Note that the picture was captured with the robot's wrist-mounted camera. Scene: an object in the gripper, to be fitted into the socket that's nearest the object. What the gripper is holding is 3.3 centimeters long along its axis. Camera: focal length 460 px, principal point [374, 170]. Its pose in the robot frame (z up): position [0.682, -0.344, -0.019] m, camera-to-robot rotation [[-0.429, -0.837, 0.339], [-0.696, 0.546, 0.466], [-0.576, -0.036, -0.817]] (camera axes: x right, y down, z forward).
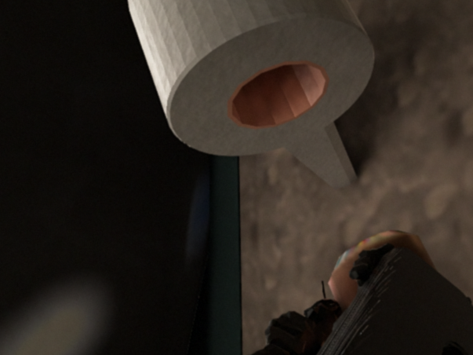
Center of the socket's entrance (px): [279, 97]
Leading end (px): [369, 248]
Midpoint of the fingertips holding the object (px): [387, 297]
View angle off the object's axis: 73.7°
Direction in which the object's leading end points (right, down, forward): [-0.43, -0.80, 0.42]
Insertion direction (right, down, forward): [-0.43, -0.84, 0.34]
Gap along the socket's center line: 33 mm
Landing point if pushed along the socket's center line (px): [294, 91]
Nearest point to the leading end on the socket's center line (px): [352, 256]

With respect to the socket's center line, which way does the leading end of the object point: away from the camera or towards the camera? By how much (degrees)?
Away, 4.8°

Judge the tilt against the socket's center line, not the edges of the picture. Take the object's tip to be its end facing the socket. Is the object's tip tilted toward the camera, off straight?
No.

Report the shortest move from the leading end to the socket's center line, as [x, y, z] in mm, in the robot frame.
[0.0, 2.3, 1.8]

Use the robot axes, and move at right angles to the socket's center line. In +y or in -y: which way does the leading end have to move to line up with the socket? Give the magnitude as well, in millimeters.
+y, 2 mm

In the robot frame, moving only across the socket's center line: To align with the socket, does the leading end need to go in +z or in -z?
+z

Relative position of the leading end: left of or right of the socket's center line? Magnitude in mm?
Right, 3 mm

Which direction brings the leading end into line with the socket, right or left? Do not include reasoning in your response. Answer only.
Left

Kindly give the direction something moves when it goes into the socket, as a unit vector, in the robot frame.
[1.00, 0.00, 0.00]

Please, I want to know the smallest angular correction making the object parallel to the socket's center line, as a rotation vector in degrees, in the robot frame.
[0, -4, -3]
